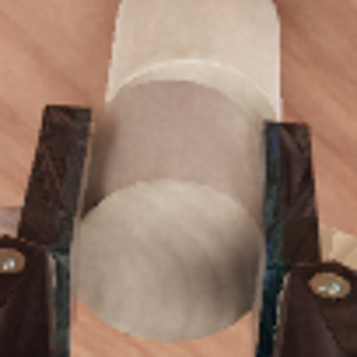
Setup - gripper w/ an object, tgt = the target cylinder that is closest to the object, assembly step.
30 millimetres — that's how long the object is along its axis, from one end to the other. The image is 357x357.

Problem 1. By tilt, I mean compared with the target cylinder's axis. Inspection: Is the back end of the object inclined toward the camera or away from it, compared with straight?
The back end is inclined 9.5° toward the camera.
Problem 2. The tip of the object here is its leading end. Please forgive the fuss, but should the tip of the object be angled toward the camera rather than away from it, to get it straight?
Yes
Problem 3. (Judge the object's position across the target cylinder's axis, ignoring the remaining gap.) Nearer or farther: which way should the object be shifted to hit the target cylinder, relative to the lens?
Nearer
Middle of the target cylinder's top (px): (191, 133)
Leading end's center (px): (172, 156)
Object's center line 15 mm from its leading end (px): (170, 208)
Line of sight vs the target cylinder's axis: 40.2°
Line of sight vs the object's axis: 31.7°
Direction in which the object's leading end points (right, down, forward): [0.01, -0.53, 0.85]
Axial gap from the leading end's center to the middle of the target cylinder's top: 2.8 mm
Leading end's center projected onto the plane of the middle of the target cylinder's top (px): (173, 144)
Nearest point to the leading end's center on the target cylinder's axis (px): (191, 144)
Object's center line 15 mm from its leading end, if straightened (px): (168, 220)
